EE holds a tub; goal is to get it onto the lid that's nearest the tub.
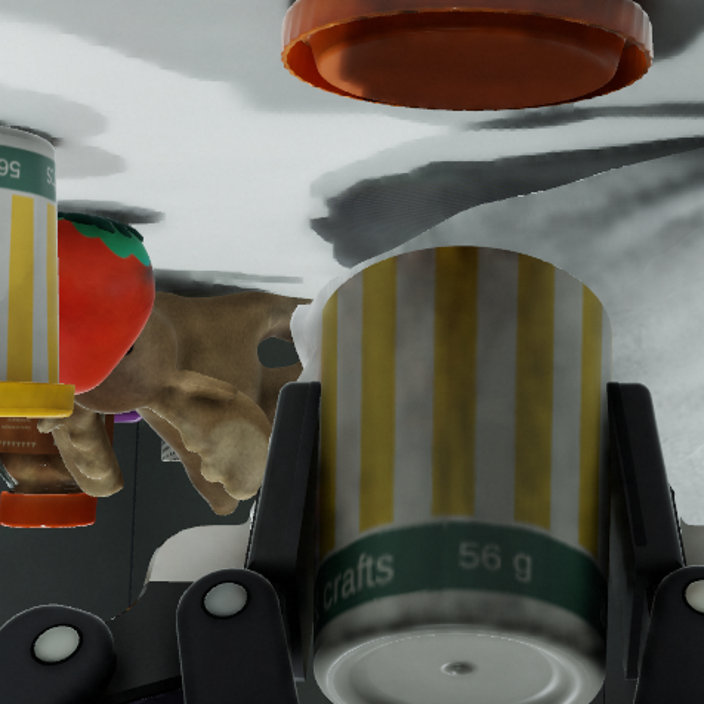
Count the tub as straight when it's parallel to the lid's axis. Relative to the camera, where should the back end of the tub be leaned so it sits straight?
Away from the camera

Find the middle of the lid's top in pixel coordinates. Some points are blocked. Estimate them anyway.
(466, 75)

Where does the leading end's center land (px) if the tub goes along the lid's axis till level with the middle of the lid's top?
(467, 122)

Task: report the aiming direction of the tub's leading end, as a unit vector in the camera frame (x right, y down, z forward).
[0.01, -0.72, 0.69]

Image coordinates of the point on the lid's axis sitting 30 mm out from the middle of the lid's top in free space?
(463, 289)

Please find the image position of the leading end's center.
(464, 341)

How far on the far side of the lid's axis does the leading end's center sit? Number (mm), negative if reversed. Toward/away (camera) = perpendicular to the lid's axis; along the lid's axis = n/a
28.3

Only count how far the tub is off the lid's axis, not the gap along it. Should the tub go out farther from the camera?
No

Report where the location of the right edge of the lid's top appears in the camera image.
(617, 77)

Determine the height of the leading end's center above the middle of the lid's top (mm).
35.4

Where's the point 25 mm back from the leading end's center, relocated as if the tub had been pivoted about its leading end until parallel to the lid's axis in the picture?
(462, 505)

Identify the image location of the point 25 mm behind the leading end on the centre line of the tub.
(462, 482)

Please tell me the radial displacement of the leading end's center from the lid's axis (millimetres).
28.3
